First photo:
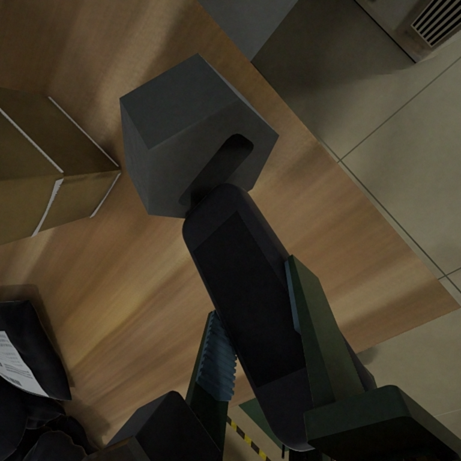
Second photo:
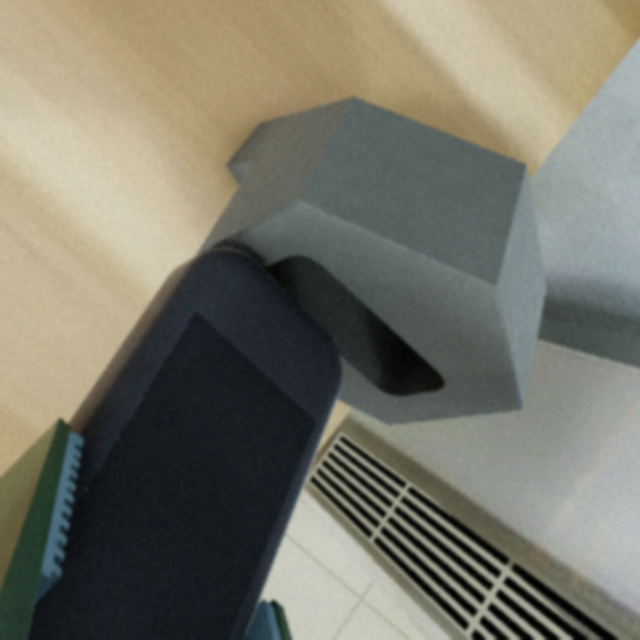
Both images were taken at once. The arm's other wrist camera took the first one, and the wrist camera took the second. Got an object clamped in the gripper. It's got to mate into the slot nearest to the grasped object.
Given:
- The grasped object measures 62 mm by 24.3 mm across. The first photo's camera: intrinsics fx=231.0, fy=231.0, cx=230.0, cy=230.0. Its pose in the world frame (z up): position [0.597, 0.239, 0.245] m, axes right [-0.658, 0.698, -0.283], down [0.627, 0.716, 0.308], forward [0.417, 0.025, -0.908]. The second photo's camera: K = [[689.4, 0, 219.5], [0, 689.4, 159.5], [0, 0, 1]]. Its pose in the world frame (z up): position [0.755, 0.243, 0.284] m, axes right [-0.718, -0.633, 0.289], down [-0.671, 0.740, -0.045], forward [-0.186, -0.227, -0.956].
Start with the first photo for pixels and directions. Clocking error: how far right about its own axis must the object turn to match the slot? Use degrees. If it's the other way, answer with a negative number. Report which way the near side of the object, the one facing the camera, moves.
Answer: -0.7
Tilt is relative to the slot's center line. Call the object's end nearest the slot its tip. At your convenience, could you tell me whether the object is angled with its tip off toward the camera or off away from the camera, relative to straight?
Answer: Away
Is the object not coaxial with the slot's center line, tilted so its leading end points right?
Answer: yes
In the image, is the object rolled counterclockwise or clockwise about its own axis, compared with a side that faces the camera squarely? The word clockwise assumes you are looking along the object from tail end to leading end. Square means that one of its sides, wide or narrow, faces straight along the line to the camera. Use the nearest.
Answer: counterclockwise
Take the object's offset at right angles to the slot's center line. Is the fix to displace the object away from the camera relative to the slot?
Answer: No
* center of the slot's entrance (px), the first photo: [215, 175]
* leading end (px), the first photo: [207, 203]
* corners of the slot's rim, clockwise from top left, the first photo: [234, 129], [257, 145], [201, 208], [174, 203]
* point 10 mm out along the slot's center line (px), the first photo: [222, 185]
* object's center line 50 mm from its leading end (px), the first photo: [236, 255]
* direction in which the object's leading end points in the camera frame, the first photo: [-0.45, -0.79, 0.40]
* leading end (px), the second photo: [271, 298]
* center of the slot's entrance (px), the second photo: [349, 329]
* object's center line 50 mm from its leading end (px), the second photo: [200, 434]
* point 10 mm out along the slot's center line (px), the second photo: [339, 355]
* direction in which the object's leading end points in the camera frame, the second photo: [0.44, -0.61, 0.67]
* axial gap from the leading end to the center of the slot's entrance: 3.6 mm
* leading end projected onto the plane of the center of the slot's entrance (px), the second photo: [276, 290]
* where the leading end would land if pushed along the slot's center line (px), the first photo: [205, 200]
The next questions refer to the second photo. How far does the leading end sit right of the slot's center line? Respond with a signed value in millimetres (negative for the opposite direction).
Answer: -26.1
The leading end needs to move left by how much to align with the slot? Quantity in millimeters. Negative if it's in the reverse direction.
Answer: -26.1
